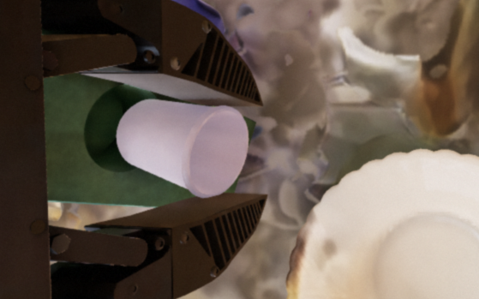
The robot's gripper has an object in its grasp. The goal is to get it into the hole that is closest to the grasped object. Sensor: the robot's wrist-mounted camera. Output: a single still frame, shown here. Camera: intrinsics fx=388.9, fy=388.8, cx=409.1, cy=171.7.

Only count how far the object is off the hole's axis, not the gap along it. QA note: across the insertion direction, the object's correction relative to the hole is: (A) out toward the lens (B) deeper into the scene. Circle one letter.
A

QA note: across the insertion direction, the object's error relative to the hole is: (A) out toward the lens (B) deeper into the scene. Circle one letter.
B

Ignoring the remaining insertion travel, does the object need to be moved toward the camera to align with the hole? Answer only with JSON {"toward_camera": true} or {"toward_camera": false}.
{"toward_camera": true}
